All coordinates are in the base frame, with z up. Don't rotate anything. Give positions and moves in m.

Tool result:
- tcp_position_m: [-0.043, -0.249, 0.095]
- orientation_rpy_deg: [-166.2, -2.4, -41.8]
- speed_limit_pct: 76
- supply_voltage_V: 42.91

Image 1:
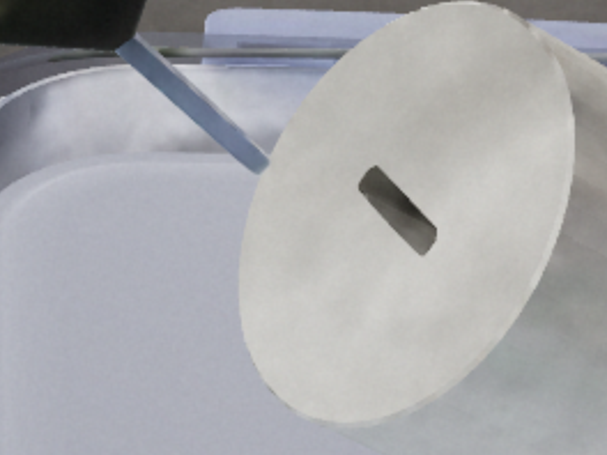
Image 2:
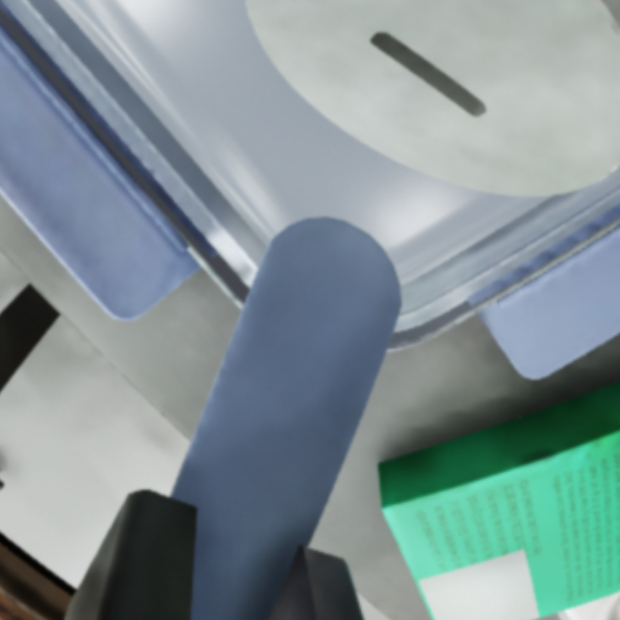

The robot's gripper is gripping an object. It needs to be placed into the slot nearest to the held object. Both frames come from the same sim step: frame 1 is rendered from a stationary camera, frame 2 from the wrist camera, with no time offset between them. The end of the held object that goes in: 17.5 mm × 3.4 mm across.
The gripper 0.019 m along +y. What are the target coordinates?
[-0.043, -0.230, 0.095]
